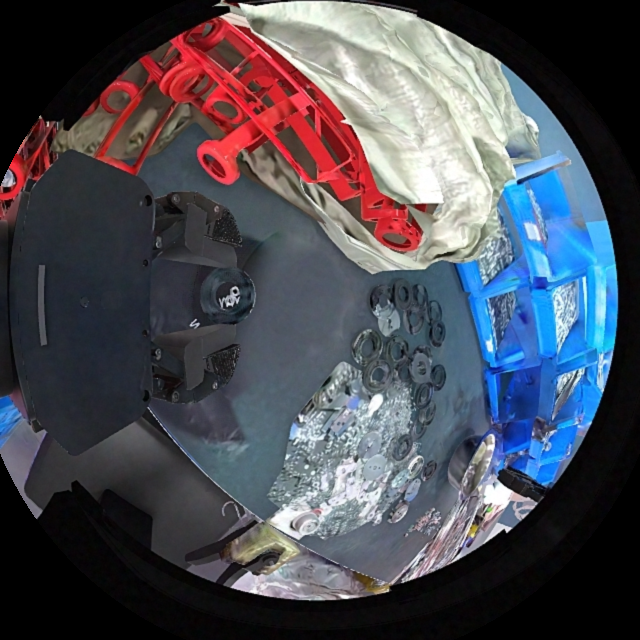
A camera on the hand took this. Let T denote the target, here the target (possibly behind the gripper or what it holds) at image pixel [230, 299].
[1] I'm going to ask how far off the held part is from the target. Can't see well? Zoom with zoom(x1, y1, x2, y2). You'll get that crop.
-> zoom(170, 260, 270, 360)
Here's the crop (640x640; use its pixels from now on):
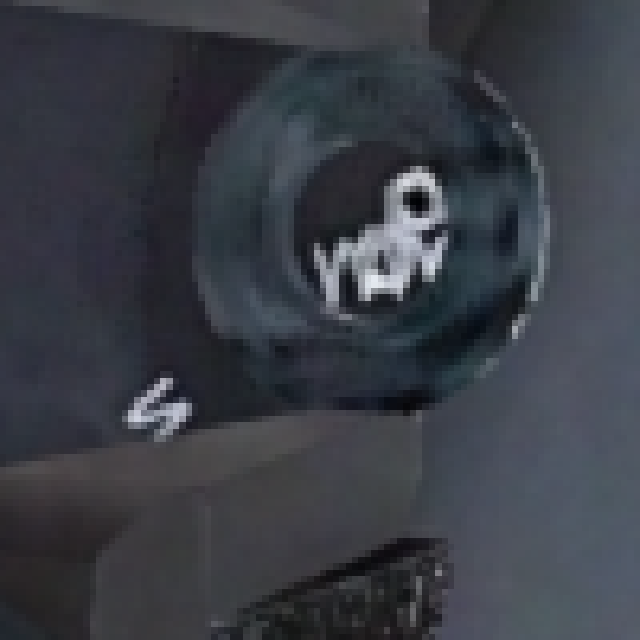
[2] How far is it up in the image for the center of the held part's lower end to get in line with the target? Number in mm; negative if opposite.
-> -1
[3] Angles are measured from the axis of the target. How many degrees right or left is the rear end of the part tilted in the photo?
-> 26.7° left.
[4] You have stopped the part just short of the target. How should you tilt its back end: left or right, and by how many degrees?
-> Right, 26.7°
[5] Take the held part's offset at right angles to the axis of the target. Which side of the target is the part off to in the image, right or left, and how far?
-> Left, 5 mm
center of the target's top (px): (386, 255)
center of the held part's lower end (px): (373, 229)
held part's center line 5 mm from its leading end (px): (360, 228)
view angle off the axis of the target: 10.0 deg
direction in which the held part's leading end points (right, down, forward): [-0.04, -0.08, 1.00]
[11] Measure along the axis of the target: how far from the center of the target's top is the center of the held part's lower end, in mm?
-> Unclear when looking along the axis: about 13 to 37 mm. A side view would settle it.
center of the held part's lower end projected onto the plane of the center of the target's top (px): (350, 250)
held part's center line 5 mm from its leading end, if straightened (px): (378, 224)
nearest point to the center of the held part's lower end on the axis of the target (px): (413, 234)
